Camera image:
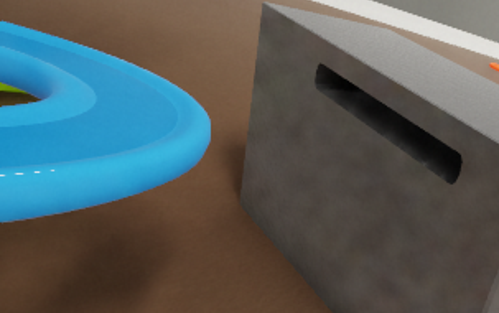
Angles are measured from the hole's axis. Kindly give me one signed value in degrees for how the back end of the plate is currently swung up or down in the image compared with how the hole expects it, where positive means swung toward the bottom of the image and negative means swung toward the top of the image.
-7°
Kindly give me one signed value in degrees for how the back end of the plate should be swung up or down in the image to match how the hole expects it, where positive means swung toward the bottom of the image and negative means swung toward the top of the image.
+7°
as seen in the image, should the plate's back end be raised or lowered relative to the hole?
it should be lowered.
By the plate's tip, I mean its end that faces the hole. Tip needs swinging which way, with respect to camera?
Toward the camera.
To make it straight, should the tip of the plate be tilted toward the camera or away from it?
The tip should be tilted 3° toward the camera.
